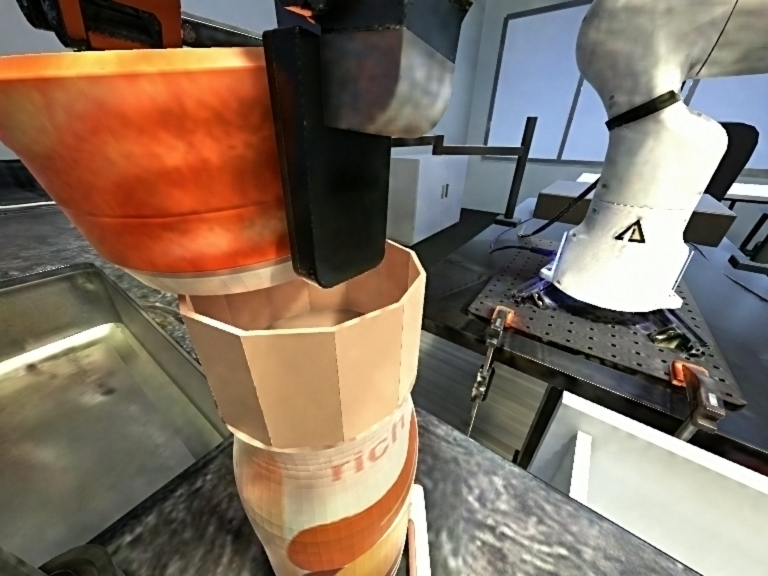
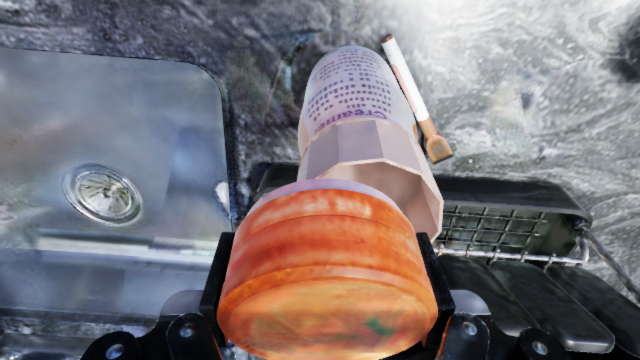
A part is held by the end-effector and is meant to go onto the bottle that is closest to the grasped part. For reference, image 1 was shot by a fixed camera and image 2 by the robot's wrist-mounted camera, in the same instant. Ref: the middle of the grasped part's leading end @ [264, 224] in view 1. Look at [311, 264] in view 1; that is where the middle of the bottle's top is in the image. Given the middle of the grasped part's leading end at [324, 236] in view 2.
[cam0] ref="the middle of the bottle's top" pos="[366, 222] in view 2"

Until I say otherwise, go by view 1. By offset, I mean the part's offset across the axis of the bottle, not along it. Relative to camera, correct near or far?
Near

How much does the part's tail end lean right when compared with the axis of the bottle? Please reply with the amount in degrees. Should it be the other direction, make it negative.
-6

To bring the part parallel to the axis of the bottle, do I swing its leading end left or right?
Left

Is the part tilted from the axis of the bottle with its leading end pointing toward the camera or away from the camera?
Away

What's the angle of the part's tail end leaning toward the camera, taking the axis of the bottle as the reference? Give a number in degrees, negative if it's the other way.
8

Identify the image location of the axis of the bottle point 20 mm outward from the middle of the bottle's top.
[302, 191]

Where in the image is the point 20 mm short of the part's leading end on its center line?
[239, 152]

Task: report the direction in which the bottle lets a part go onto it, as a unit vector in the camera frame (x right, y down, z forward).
[-0.01, 0.88, 0.48]

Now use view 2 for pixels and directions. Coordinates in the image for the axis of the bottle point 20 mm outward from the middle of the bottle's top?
[370, 257]

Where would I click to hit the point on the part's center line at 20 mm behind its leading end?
[325, 280]

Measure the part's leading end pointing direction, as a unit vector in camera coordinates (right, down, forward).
[-0.02, -0.70, 0.72]

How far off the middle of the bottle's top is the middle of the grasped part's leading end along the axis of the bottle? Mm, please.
8.6 mm

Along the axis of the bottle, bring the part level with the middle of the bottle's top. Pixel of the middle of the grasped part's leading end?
[324, 222]

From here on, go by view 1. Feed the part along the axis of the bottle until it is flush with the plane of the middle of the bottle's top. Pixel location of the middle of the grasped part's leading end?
[269, 251]

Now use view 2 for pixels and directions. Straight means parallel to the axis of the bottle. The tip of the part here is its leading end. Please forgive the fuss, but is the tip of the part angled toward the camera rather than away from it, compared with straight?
Yes
